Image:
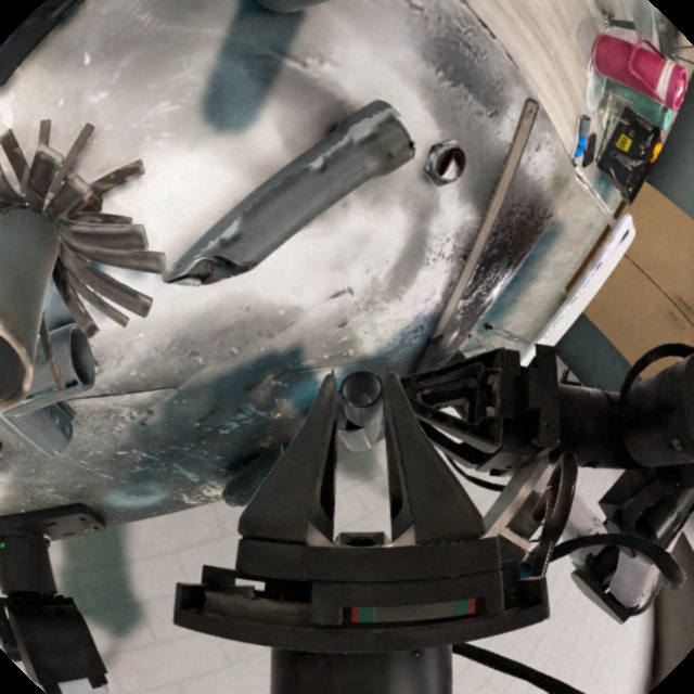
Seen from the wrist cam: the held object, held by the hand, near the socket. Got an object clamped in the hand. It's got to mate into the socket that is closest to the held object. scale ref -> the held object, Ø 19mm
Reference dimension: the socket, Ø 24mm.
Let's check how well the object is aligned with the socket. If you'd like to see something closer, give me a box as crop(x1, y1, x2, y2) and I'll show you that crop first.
crop(320, 340, 470, 490)
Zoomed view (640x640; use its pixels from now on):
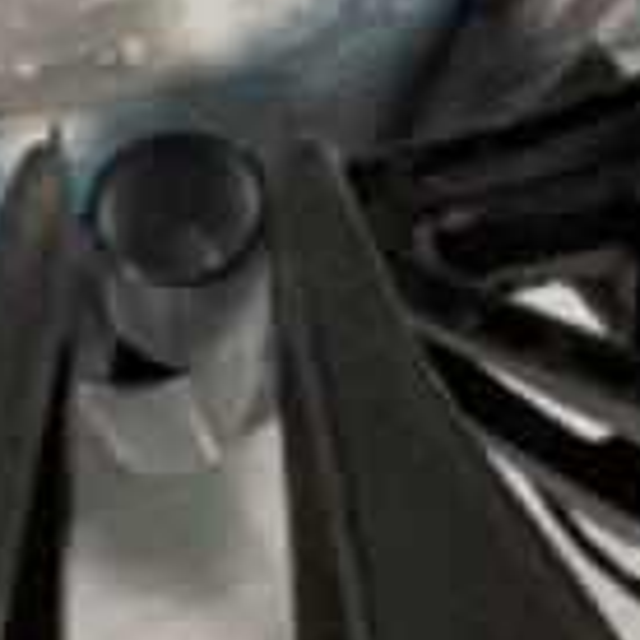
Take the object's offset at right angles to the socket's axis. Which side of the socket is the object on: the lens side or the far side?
the lens side
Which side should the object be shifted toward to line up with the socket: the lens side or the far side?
the far side
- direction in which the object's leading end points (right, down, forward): [0.09, 0.55, 0.83]
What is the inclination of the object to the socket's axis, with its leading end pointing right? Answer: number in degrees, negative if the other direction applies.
-4
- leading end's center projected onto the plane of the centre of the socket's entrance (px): (199, 326)
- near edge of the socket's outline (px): (164, 376)
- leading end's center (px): (188, 292)
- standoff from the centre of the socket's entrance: 12.7 mm
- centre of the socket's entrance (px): (133, 292)
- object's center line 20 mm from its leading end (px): (179, 220)
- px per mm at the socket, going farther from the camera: 7.2
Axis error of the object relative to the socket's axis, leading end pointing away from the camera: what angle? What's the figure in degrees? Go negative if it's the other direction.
-1
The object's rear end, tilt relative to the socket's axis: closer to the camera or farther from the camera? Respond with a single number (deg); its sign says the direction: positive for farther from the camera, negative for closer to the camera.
1
